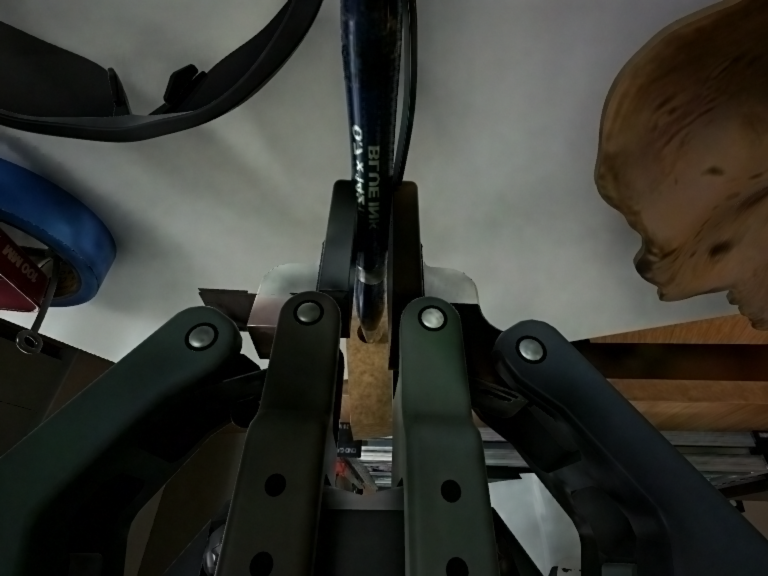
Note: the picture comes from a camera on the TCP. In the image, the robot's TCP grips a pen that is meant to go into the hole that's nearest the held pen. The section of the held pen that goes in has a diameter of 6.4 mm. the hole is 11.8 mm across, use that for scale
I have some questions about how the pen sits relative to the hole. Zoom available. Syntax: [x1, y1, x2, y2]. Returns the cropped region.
[310, 310, 410, 410]
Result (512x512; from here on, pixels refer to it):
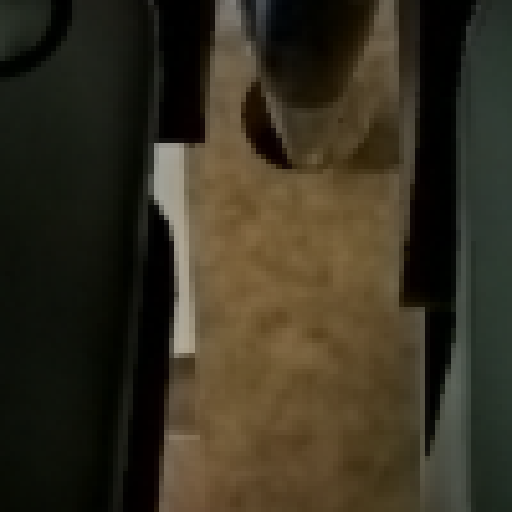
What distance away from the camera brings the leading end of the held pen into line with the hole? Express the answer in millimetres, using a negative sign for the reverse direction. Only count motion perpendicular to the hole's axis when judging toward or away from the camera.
7.2
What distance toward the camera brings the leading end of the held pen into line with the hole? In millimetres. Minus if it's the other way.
-7.2
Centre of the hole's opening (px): x=306, y=113
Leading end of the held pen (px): x=306, y=159
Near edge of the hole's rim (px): x=308, y=172
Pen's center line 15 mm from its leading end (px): x=306, y=75
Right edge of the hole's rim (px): x=370, y=111
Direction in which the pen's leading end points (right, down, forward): [-0.03, 0.56, 0.82]
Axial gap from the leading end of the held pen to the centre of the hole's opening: 5.0 mm
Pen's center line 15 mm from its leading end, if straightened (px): x=303, y=75
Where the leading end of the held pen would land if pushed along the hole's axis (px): x=307, y=184
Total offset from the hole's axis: 7.2 mm
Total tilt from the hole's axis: 1 degree
